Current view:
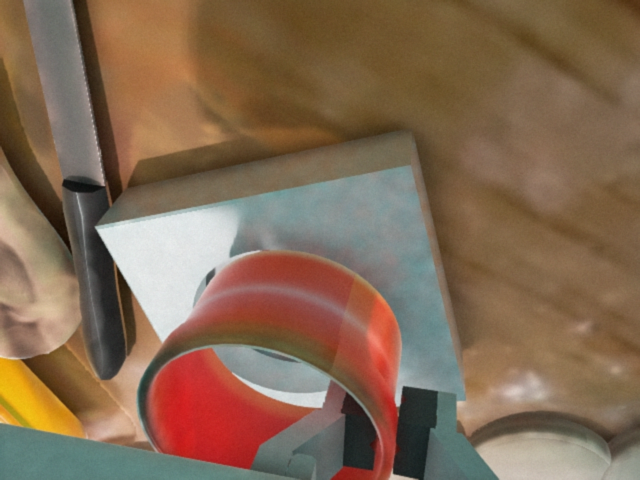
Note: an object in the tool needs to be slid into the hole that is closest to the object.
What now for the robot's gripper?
Swing the object's tail end 5° right, pivoting on its leading end. Shift the object 4.7 mm left and 18.2 mm farther from the camera. Then guide it straight in.
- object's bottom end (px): (298, 336)
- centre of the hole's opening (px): (286, 327)
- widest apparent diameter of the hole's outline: 192 px
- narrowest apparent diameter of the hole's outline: 139 px
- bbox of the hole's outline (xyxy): [193, 250, 381, 393]
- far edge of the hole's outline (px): (270, 389)
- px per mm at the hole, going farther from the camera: 2.0
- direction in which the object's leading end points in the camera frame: [0.21, -0.53, 0.82]
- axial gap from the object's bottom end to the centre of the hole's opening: 21.2 mm
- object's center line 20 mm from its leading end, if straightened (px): (286, 384)
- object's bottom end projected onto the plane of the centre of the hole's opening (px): (308, 294)
